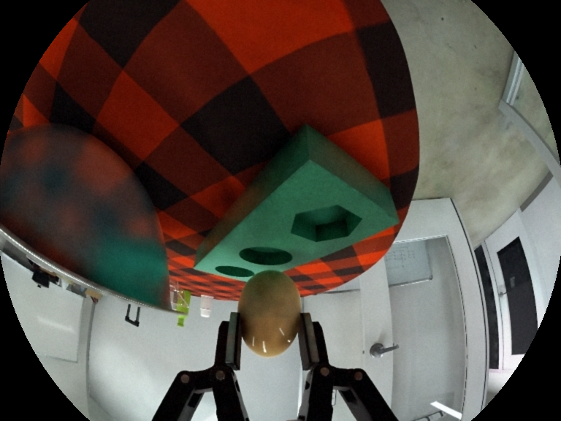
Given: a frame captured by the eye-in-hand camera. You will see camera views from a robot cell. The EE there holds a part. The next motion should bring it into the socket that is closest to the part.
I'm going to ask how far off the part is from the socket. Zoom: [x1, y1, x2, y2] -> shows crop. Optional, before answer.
[160, 200, 370, 410]
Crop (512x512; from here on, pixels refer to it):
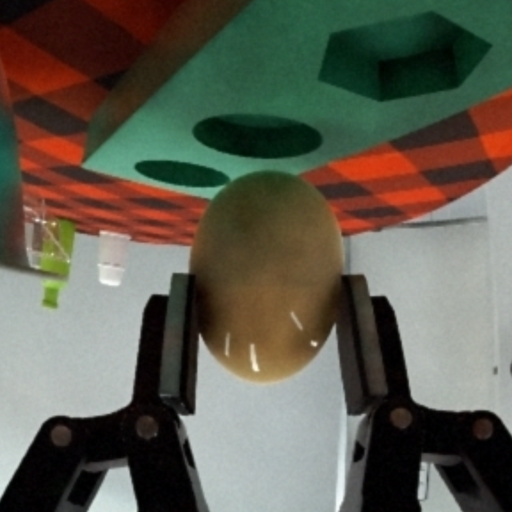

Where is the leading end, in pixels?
(273, 170)

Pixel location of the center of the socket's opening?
(257, 139)

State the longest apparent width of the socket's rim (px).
131 px

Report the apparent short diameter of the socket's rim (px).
44 px

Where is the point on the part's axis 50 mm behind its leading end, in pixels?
(263, 333)

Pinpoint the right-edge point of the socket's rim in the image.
(322, 142)

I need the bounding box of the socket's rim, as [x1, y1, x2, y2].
[192, 113, 322, 158]

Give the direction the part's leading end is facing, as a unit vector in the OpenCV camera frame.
[0.06, -0.93, 0.36]

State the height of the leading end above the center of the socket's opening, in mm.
9.6 mm

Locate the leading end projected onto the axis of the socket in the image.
(255, 169)

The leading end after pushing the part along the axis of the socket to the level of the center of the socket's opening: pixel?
(275, 140)

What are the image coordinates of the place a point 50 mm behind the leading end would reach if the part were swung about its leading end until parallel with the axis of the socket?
(265, 339)

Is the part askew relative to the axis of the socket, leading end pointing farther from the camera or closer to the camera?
Closer

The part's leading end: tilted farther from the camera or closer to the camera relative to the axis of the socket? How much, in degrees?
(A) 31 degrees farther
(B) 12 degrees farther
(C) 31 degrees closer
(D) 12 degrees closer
D

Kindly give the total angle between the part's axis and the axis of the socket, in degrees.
12 degrees

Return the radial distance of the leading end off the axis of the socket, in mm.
5.6 mm
